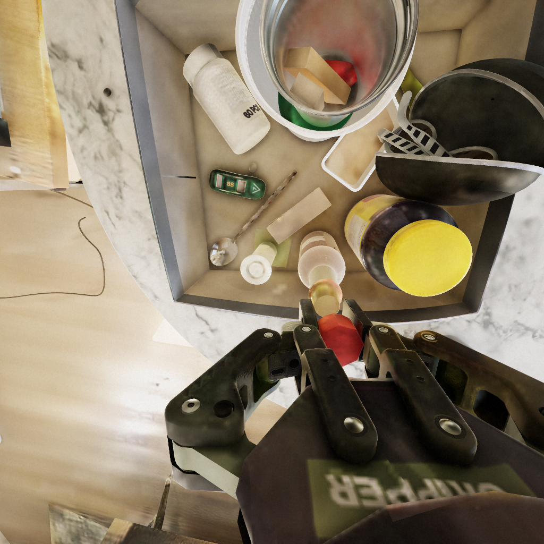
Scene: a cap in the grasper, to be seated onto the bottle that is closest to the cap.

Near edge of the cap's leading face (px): (330, 313)
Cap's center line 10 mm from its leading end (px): (338, 342)
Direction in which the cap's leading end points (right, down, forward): [0.01, -0.26, 0.97]
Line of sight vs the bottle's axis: 27 degrees
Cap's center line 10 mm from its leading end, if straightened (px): (335, 343)
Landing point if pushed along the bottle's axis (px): (328, 300)
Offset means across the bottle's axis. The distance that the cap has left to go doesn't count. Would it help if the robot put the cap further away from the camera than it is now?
Yes
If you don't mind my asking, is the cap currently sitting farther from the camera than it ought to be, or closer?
closer
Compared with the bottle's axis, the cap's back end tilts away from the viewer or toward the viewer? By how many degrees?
Toward, 3 degrees
